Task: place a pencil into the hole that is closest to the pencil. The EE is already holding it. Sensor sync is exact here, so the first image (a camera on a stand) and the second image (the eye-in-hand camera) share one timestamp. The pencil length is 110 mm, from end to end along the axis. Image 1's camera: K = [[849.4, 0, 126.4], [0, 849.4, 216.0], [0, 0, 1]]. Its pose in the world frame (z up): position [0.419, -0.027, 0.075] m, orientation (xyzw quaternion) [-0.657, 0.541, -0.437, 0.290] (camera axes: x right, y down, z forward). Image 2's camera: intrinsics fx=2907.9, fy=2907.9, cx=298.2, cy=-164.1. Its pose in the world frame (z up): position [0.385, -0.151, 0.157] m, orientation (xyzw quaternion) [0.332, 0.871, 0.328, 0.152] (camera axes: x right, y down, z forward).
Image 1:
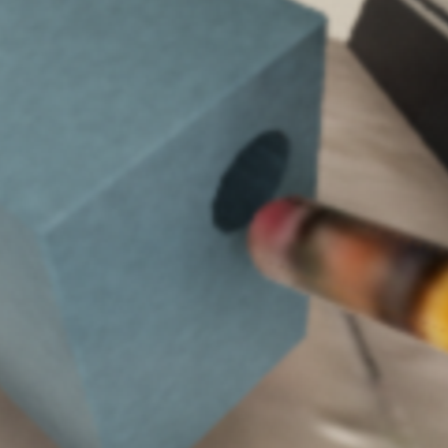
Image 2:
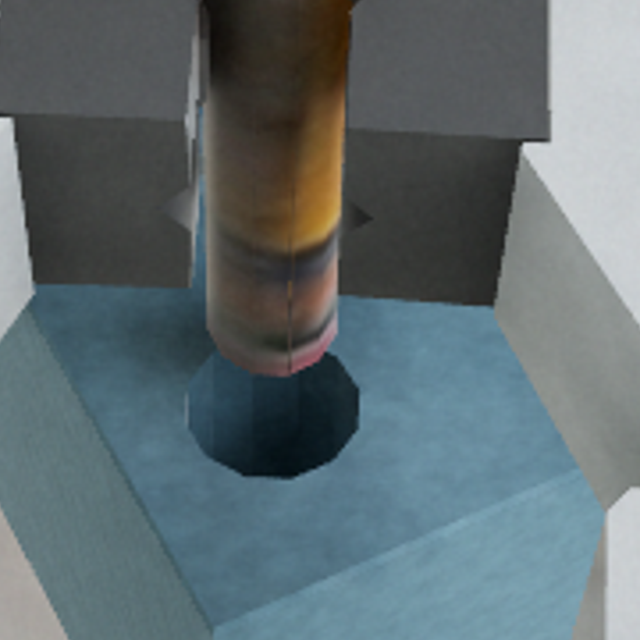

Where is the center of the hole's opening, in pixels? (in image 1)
(252, 182)

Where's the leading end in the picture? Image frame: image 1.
(266, 230)

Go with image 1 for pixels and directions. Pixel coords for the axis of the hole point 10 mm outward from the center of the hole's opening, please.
(337, 235)

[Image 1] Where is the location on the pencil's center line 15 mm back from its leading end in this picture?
(410, 284)

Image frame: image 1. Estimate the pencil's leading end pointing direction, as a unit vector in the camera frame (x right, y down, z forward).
[-0.71, -0.29, 0.64]

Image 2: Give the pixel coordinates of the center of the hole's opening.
(272, 405)

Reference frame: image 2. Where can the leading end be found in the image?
(272, 329)

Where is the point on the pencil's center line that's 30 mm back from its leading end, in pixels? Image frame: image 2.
(277, 93)

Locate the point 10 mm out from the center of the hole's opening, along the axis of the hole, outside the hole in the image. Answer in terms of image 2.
(273, 306)

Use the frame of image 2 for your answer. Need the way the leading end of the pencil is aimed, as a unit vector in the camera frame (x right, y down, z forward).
[-0.02, 0.57, 0.82]

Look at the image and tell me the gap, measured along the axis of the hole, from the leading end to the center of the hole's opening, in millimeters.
3 mm

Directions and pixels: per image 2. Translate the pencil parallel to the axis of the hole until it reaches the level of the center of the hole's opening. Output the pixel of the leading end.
(271, 359)

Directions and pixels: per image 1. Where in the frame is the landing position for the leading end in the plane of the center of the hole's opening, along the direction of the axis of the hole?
(241, 214)

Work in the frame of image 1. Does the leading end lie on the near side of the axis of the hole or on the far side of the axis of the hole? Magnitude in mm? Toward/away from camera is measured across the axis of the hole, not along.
far side, 2 mm

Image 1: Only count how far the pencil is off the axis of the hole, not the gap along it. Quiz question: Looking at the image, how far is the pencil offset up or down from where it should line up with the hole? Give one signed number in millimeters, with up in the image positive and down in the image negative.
-3 mm

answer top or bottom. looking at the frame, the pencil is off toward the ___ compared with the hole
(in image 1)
bottom

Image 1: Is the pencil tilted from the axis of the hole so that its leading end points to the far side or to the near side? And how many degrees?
far side, 6.5°

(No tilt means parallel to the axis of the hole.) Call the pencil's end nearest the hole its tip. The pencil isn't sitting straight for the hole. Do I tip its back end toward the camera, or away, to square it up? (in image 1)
Away

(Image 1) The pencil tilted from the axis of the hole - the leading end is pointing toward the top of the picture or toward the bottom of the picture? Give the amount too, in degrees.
down, 11.0°

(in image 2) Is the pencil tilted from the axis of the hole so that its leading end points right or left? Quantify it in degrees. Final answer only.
left, 0.3°

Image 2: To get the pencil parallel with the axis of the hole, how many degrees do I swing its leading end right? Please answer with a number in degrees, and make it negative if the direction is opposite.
0.3
